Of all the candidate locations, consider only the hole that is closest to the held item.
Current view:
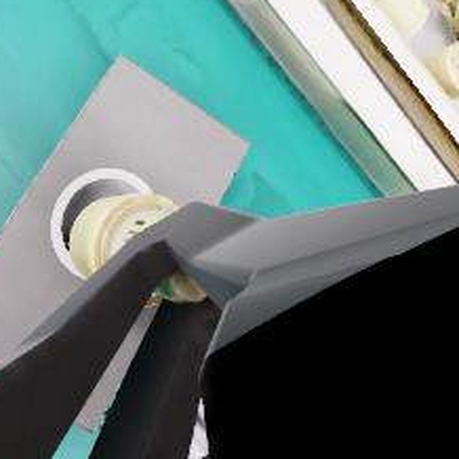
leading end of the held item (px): [109, 240]
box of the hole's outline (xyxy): [61, 178, 151, 271]
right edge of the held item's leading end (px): [148, 238]
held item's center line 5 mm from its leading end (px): [117, 242]
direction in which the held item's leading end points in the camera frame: [-0.48, 0.12, 0.87]
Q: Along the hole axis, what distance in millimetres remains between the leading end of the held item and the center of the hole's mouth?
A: Unclear when looking along the axis: probably 5 to 19 mm. A side view would settle it.
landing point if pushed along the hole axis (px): [103, 237]
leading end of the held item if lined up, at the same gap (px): [113, 226]
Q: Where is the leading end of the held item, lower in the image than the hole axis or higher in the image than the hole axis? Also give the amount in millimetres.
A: 3.1 mm lower
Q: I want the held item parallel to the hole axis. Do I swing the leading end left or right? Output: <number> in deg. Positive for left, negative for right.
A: -11.3
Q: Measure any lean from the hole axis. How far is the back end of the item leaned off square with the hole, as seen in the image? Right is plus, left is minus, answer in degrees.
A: 11.3°
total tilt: 11.4°
